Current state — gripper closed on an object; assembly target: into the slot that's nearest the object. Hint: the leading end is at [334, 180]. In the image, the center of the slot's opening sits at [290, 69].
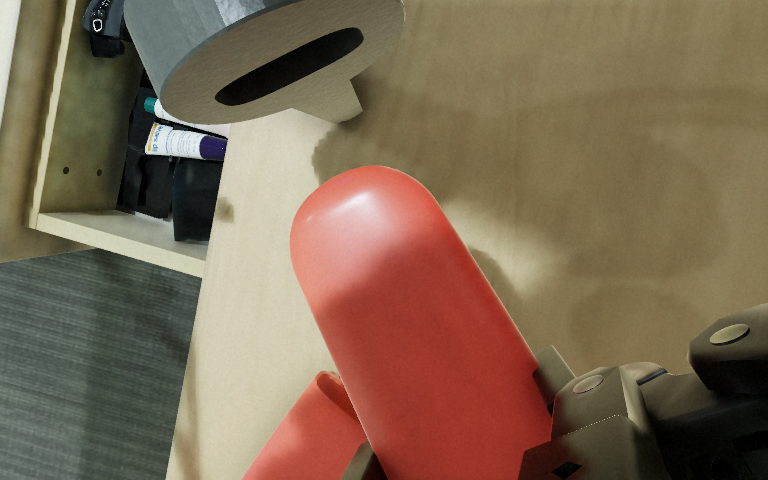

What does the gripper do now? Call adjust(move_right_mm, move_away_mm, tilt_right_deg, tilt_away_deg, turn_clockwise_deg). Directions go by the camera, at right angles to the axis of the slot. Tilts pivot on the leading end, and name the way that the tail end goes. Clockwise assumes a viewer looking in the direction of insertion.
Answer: adjust(0.6, -1.7, -4, 8, 0)
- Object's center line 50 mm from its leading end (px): [438, 376]
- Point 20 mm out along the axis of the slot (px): [325, 150]
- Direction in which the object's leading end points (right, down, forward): [-0.47, -0.88, 0.11]
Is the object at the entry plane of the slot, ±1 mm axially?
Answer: No
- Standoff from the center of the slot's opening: 0.0268 m
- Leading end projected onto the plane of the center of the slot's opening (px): [288, 72]
